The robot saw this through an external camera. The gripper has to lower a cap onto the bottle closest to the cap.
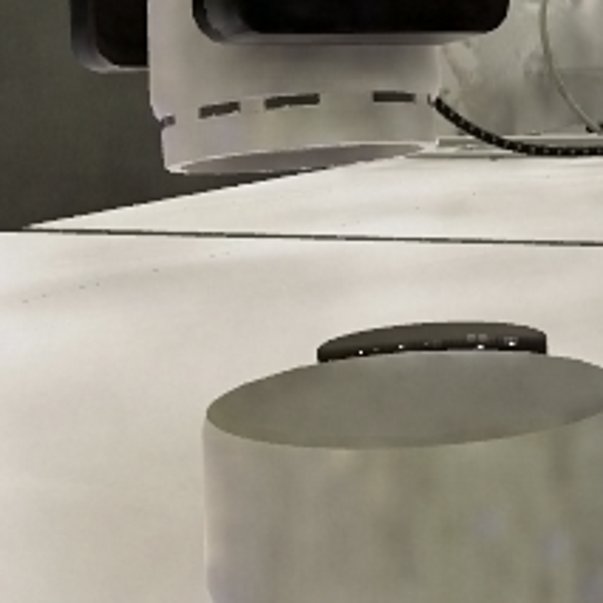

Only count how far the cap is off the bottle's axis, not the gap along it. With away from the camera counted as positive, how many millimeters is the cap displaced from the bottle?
-5 mm

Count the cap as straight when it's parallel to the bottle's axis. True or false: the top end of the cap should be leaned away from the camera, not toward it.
False

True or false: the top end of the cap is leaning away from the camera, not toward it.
True

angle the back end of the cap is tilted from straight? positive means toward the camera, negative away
-9°

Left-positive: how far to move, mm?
-9 mm
